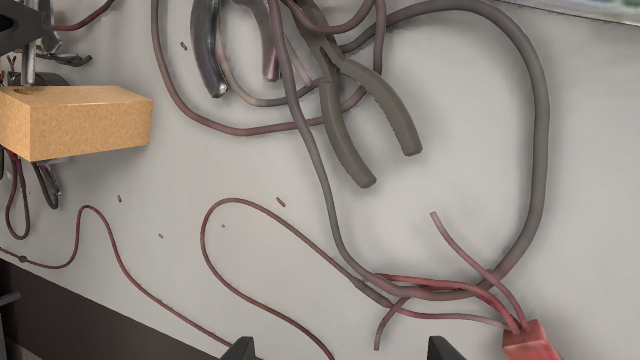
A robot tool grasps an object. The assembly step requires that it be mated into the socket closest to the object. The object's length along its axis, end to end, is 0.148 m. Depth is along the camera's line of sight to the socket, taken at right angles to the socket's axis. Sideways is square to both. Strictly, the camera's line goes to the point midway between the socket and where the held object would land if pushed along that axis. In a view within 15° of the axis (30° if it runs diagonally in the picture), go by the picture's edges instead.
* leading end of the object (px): (27, 87)
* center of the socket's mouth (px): (24, 91)
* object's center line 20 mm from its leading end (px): (28, 54)
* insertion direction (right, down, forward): [-0.22, 0.92, 0.33]
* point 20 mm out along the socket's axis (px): (24, 59)
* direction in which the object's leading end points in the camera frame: [-0.24, 0.93, 0.29]
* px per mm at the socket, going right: 2.0
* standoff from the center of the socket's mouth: 2 mm
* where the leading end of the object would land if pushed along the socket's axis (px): (27, 90)
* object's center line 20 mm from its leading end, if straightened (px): (27, 54)
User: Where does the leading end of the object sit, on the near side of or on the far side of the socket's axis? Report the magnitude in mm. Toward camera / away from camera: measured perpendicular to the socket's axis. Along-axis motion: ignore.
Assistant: Can't tell exactly from this view: somewhere between 2 mm to the near side and 9 mm to the far side. I'd look again from closer, or from another side.
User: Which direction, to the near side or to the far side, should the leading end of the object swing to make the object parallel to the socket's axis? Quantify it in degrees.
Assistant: 1.6° to the far side
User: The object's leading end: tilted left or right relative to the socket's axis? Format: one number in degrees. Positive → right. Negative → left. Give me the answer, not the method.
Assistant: -2.2
